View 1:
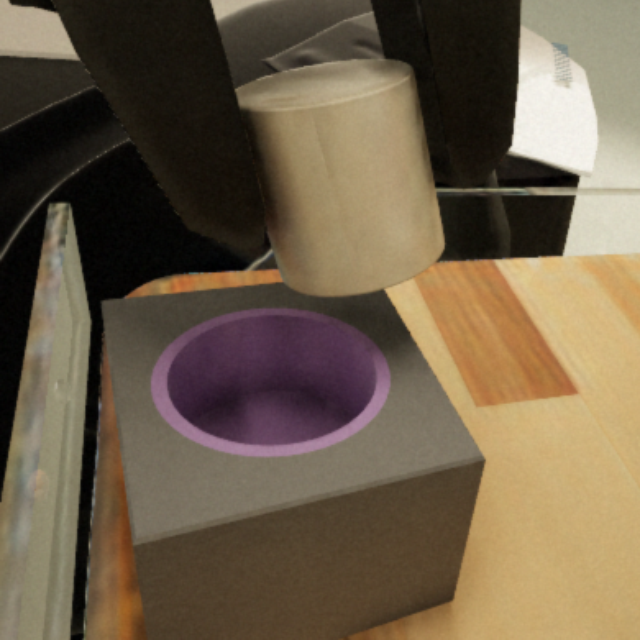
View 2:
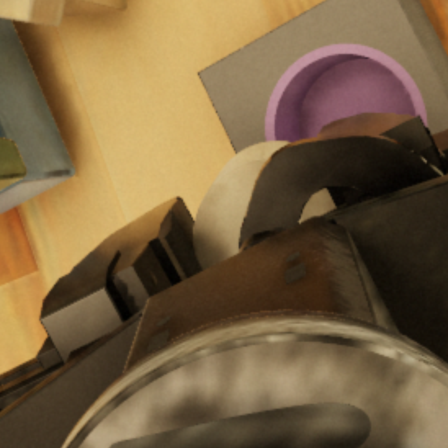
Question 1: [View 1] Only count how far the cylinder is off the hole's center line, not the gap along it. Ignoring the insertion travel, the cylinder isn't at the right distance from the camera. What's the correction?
Bring it closer to the camera.
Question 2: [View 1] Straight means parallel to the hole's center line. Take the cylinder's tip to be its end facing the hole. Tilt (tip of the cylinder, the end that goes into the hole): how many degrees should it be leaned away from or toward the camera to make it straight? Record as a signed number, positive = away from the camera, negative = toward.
8°
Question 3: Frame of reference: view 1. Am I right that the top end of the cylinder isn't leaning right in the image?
Yes
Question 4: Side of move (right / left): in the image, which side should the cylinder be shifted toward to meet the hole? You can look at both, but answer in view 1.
Left
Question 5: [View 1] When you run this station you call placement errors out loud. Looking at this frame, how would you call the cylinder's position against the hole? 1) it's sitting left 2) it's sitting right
2
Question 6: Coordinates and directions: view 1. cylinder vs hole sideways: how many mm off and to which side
13.3 mm, right
